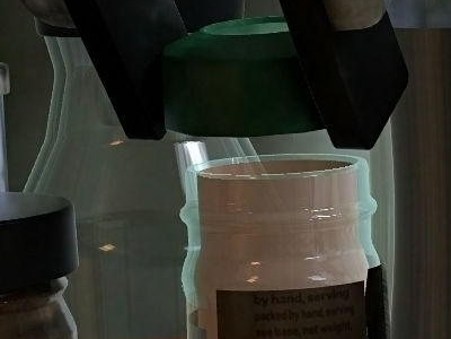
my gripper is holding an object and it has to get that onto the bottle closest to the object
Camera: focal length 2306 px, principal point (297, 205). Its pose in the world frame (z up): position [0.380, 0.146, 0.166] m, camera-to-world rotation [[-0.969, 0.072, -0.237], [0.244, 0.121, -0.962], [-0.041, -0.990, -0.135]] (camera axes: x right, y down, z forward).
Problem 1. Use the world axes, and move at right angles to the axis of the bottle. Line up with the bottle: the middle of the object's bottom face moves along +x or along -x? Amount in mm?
-x, 0.9 mm
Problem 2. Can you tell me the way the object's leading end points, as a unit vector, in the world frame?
[-0.05, -0.06, -1.00]
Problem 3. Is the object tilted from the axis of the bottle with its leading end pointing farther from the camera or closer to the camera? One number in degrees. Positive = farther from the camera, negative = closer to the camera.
4
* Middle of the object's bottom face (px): (271, 117)
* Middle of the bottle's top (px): (276, 163)
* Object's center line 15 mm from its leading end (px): (265, 38)
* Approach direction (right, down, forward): [0.04, 0.99, 0.13]
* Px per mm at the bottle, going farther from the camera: 0.6
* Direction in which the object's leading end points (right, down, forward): [0.08, 0.98, 0.21]
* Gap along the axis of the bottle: 9.1 mm
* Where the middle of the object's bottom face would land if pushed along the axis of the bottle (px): (273, 165)
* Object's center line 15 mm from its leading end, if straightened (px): (268, 37)
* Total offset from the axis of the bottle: 2.0 mm
